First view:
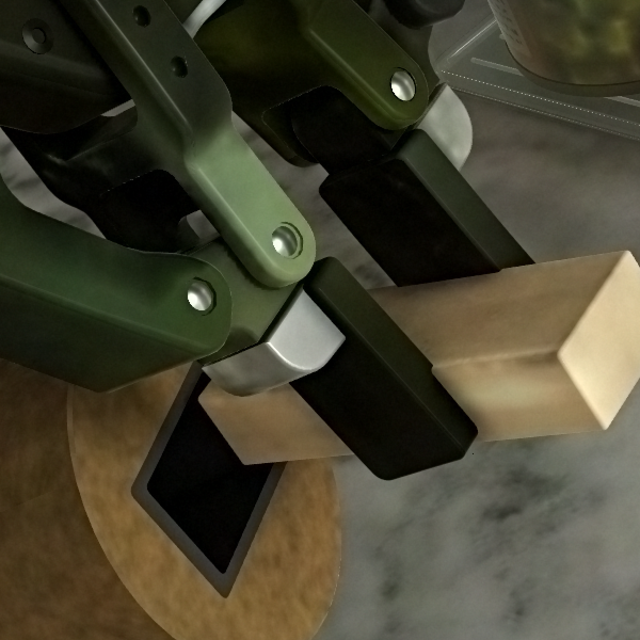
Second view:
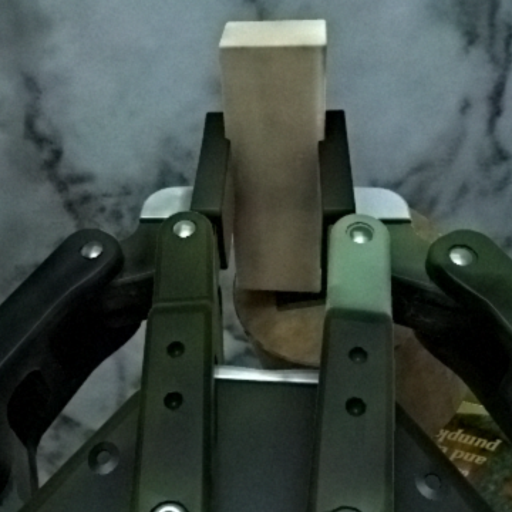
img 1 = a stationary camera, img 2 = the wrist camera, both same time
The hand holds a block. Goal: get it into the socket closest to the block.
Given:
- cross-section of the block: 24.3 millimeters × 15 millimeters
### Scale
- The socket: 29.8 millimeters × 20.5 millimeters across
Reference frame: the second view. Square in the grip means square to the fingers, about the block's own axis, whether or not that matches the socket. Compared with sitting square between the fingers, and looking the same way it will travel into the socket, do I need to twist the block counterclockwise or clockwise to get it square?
counterclockwise
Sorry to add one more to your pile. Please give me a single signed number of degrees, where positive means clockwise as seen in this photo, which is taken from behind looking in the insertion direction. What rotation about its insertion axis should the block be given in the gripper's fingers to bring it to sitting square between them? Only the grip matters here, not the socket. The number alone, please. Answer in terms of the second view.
-2
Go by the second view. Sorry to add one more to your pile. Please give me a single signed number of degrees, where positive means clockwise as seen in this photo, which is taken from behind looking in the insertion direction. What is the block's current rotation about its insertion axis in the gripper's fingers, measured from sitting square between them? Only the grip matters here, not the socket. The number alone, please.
2
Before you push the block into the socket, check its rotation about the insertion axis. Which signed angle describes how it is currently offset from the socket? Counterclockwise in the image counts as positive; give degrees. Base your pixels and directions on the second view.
-2°
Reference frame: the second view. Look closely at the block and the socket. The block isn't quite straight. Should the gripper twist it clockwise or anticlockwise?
anticlockwise
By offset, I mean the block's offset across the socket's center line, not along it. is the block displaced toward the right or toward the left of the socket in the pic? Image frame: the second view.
toward the left
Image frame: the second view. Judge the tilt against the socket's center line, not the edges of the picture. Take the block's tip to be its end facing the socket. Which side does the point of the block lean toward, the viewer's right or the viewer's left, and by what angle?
The viewer's left, 15°
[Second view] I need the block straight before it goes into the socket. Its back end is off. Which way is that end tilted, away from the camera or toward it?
Away from the camera.
